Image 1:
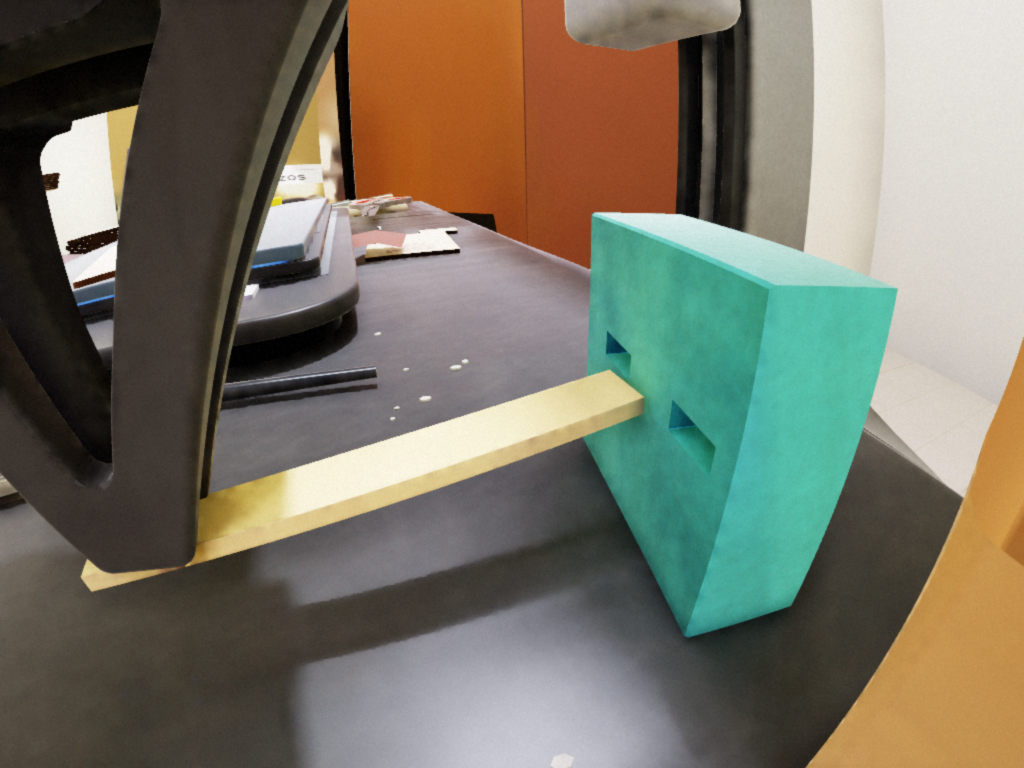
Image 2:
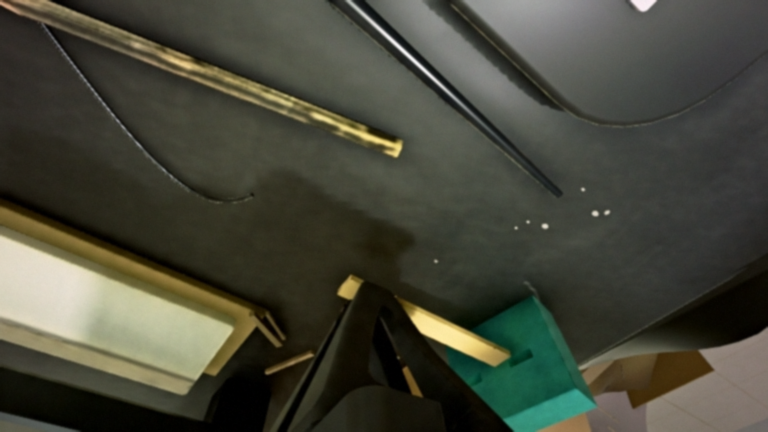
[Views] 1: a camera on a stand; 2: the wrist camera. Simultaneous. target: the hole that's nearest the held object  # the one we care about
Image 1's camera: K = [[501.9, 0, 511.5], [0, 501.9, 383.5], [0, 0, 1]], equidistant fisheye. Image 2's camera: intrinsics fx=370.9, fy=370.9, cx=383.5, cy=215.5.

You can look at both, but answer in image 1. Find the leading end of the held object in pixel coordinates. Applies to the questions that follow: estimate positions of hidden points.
(627, 390)
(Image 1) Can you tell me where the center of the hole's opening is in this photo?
(617, 354)
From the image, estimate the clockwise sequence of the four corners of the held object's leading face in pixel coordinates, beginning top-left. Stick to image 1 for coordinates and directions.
(609, 369), (647, 395), (647, 412), (609, 384)
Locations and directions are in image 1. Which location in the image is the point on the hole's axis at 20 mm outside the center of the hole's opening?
(504, 363)
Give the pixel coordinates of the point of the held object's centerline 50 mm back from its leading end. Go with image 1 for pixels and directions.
(318, 491)
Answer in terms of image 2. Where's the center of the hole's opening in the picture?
(520, 358)
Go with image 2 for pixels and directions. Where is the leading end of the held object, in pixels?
(502, 359)
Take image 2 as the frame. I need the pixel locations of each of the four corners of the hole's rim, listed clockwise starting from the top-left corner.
(507, 359), (529, 348), (533, 356), (510, 368)
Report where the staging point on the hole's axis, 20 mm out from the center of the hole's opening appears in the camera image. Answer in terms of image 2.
(496, 339)
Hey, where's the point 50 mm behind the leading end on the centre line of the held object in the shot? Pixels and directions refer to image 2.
(417, 318)
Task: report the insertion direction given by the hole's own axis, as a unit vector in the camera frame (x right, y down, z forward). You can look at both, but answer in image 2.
[0.68, 0.59, 0.44]
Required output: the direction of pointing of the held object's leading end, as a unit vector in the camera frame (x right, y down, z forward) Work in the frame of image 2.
[0.85, 0.46, 0.24]
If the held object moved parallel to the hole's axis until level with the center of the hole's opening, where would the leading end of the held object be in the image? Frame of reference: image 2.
(503, 360)
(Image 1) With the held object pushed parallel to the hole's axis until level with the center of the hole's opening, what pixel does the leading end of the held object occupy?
(632, 389)
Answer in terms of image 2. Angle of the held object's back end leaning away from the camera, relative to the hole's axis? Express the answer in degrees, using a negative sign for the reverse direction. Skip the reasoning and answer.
13
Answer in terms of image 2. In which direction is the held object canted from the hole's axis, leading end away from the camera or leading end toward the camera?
toward
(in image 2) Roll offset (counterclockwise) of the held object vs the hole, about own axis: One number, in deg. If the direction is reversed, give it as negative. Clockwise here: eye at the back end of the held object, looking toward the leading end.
-2
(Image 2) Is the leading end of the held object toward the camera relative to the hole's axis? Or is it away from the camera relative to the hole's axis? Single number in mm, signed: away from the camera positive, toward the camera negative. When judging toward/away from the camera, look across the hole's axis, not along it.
6.6
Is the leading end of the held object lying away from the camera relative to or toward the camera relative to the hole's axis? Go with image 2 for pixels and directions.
away
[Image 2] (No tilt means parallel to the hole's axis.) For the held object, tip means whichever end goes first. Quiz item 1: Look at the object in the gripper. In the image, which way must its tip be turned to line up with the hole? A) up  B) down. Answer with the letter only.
B
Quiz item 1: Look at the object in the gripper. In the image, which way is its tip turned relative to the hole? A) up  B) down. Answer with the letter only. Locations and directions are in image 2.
A
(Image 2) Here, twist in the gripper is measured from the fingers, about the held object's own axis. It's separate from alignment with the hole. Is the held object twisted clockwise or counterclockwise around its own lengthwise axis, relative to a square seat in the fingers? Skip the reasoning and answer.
clockwise
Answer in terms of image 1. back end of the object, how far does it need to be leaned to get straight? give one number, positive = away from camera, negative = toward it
+12°
